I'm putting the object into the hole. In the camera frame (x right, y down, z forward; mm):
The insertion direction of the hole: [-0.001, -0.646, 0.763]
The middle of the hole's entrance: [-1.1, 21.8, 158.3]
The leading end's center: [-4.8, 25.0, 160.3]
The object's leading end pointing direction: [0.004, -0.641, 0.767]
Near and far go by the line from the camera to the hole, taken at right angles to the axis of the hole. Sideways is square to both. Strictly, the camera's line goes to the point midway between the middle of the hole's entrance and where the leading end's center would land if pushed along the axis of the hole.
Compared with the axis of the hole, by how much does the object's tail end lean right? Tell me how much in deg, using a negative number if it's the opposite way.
-0.3
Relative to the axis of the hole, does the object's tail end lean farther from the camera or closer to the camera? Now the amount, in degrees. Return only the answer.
0.3° closer
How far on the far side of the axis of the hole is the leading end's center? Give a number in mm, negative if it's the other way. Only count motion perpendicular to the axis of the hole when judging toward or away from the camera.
3.9
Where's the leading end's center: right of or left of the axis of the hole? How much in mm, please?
3.6 mm left
